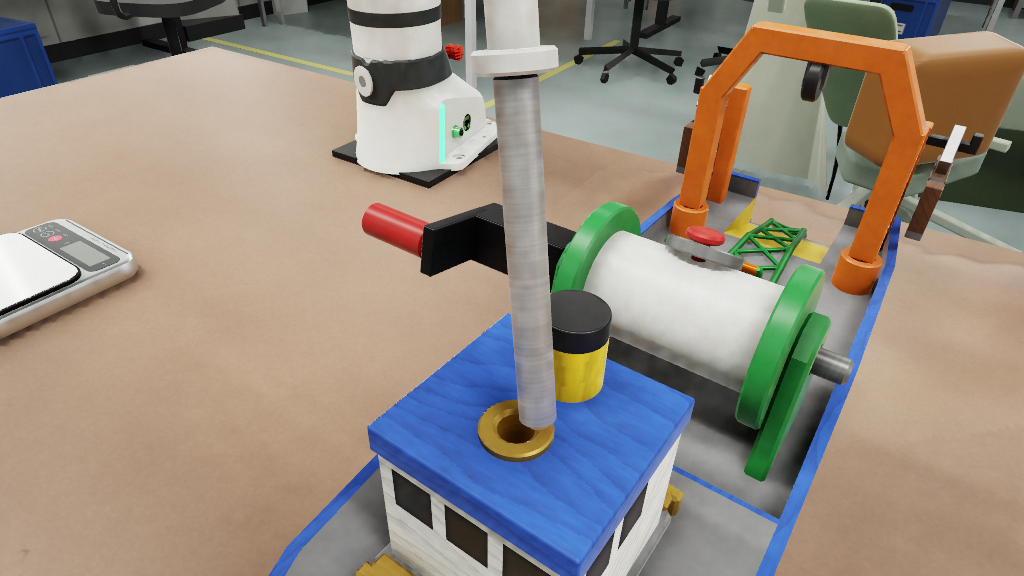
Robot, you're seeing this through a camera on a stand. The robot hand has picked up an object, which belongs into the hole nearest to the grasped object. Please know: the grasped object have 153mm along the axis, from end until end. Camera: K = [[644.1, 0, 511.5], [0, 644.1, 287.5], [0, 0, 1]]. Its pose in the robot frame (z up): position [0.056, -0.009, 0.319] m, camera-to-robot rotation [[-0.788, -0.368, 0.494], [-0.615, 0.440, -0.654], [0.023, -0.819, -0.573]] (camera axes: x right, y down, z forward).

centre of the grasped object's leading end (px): (538, 424)
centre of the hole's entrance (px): (516, 425)
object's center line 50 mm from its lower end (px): (523, 196)
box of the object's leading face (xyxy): [521, 414, 555, 434]
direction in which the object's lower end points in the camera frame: [0.07, 0.92, 0.37]
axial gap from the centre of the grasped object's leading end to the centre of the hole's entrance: 0.32 cm
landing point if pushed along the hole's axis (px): (537, 434)

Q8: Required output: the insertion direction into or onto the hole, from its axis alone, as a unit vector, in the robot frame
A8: [0.00, 0.00, -1.00]

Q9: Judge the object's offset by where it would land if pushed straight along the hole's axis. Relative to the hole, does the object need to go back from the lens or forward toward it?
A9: Back from the lens, 2.2 mm.

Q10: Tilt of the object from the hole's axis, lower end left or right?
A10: right

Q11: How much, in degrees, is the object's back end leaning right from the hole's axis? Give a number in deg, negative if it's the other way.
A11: -6

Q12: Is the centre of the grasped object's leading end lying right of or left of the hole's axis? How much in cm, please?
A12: right, 0.48 cm

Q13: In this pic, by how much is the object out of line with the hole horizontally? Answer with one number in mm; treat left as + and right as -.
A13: -4.8 mm

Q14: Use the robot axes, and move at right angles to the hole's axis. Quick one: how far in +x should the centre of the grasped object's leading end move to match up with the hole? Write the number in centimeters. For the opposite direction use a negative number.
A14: 0.52

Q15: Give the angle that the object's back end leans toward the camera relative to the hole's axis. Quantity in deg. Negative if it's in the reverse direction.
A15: -13

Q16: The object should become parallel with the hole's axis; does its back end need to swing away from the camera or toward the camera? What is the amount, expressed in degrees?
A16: toward, 13°

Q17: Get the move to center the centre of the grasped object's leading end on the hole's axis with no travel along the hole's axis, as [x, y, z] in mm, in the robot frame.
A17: [5.2, 1.0, 0.0]
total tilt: 14°
